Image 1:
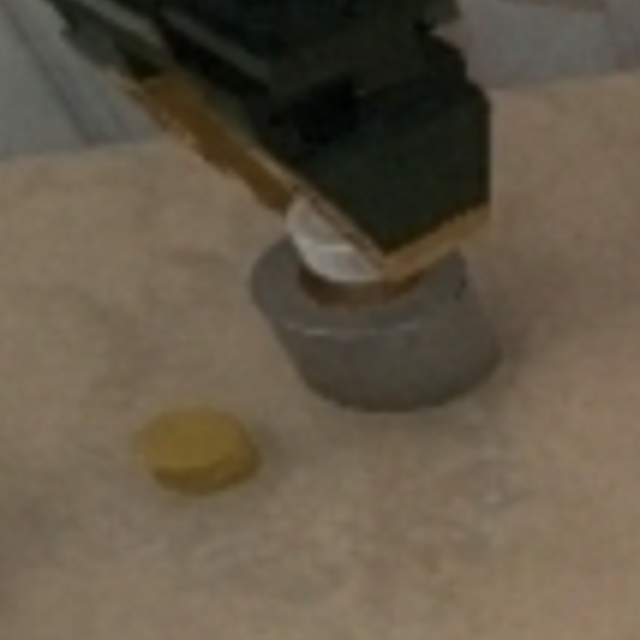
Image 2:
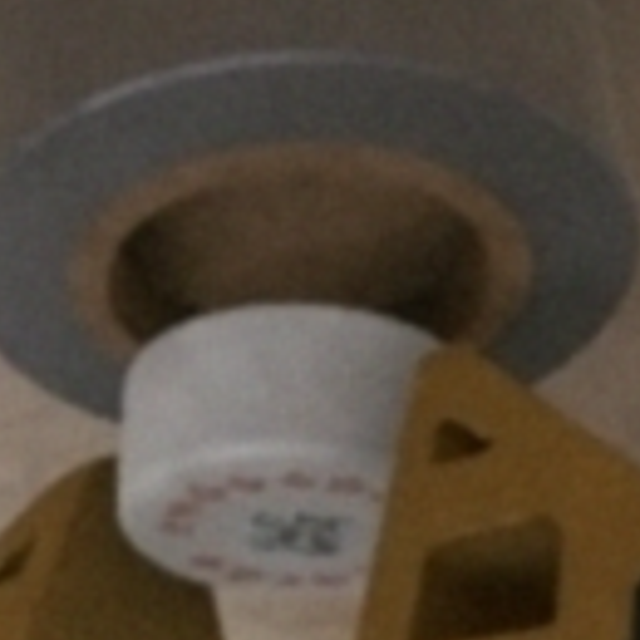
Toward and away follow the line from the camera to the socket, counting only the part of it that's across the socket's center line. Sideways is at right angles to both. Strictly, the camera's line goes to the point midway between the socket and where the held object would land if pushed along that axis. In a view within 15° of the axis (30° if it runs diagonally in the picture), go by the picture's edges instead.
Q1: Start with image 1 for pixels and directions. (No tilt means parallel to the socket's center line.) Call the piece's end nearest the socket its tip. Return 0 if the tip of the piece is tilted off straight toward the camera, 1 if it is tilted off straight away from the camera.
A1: 1
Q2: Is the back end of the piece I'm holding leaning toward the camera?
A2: Yes.
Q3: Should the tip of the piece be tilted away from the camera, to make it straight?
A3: No
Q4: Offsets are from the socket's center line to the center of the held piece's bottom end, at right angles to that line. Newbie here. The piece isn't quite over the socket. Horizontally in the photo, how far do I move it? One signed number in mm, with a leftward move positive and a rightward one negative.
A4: +3.5 mm
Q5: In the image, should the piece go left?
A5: Yes
